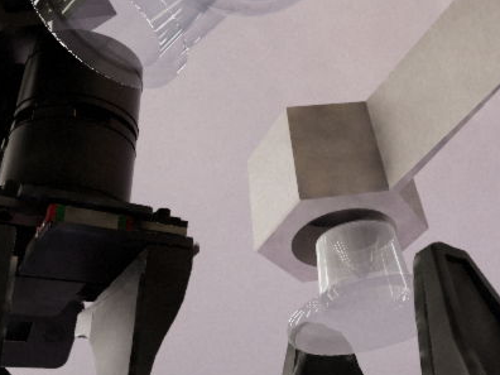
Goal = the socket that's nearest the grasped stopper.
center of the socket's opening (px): x=345, y=240
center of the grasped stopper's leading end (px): x=355, y=239
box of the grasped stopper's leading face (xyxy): [315, 218, 394, 258]
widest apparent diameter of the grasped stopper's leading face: 81 px
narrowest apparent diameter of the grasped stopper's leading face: 36 px
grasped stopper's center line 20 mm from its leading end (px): x=371, y=316
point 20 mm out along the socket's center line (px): x=359, y=311
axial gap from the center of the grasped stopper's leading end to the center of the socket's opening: 3 mm
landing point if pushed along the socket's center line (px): x=353, y=229
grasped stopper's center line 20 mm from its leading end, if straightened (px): x=371, y=313

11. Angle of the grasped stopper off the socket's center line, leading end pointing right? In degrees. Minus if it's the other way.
0

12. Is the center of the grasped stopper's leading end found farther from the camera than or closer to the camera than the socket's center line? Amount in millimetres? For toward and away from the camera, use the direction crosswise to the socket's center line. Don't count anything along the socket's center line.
closer, 4 mm

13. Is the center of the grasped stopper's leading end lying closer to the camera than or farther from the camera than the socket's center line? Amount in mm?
closer, 4 mm

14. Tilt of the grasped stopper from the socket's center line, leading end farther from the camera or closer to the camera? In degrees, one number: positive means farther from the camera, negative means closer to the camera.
-5

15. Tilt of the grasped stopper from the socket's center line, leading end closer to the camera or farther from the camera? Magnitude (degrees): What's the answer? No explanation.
closer, 5°
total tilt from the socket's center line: 5°
